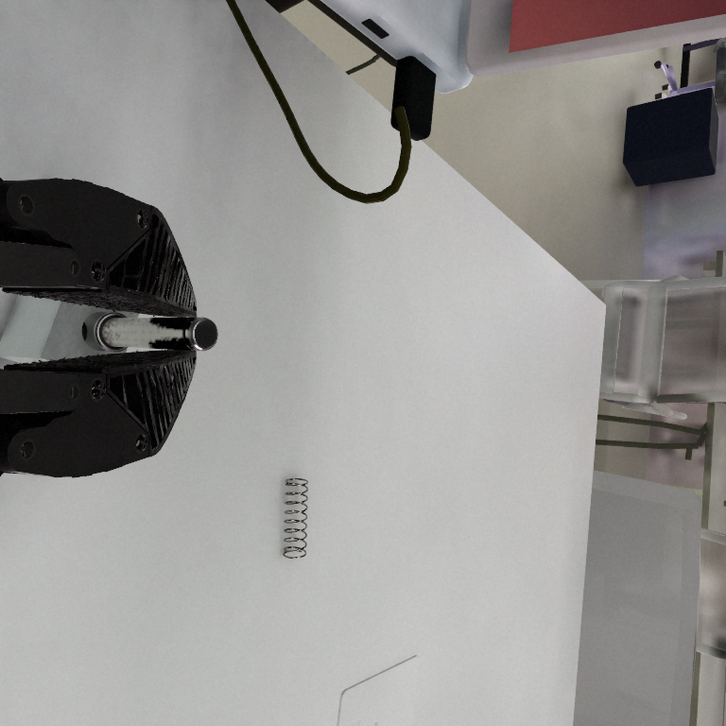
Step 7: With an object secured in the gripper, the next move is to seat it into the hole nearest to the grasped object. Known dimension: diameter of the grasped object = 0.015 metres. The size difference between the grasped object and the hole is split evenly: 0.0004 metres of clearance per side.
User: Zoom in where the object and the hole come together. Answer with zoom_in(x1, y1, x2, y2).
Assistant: zoom_in(30, 260, 220, 450)
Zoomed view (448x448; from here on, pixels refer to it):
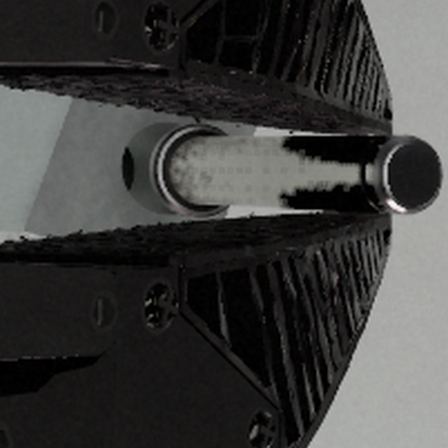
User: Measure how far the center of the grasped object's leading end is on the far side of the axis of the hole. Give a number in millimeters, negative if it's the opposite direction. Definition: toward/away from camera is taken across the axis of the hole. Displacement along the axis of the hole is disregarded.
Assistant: -4
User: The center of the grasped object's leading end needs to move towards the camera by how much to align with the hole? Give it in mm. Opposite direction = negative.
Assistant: -4
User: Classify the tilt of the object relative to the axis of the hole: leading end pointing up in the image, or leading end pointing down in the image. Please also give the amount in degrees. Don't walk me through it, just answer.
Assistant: 1 deg up
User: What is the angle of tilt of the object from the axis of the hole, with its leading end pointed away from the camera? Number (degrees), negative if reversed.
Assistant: -1
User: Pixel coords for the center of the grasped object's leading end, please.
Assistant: [195, 170]
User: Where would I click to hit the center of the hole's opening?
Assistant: [169, 168]
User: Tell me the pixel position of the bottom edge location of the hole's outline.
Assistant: [171, 215]
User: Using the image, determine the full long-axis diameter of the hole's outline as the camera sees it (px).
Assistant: 94
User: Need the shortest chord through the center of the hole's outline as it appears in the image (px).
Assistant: 91
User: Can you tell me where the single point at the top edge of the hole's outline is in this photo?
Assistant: [167, 122]
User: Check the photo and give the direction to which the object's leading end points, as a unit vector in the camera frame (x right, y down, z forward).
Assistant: [-0.79, -0.05, 0.62]
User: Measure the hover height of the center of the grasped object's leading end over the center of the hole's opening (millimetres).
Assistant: 16
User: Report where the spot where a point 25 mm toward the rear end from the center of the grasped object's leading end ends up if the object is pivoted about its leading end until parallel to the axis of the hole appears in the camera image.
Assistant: [278, 170]
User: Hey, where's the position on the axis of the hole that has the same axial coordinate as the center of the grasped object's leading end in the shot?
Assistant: [217, 168]
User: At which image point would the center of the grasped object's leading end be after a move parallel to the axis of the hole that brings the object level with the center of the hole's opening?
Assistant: [147, 170]
